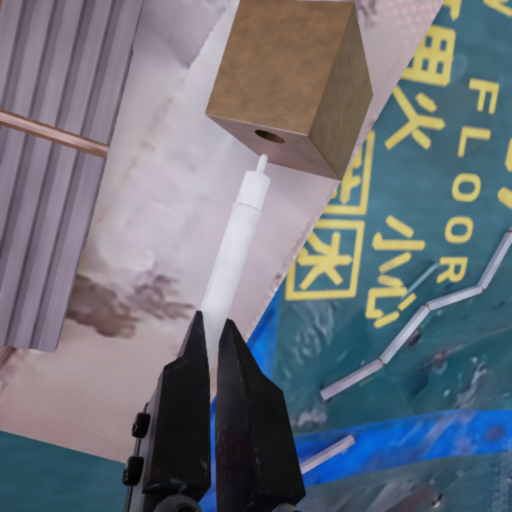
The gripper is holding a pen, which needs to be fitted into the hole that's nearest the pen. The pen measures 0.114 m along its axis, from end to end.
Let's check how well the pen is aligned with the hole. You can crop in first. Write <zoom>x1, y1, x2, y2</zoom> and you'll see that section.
<zoom>140, 80, 350, 290</zoom>
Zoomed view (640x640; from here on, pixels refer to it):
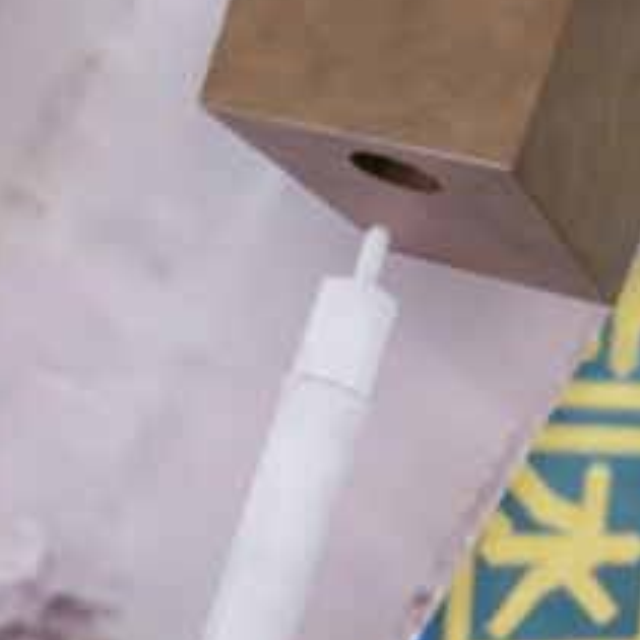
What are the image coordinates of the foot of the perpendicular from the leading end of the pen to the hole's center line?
(376, 233)
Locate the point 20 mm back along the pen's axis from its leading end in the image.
(330, 384)
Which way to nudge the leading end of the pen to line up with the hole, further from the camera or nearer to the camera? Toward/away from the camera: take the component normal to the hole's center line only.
Further
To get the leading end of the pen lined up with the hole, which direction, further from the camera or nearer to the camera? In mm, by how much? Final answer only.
5 mm further
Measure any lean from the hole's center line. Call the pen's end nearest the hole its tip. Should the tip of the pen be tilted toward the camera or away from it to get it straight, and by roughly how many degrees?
Toward the camera, 9°
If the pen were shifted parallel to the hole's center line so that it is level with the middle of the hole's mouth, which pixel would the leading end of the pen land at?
(402, 164)
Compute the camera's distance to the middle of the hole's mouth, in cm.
13.5 cm
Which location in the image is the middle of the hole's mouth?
(396, 173)
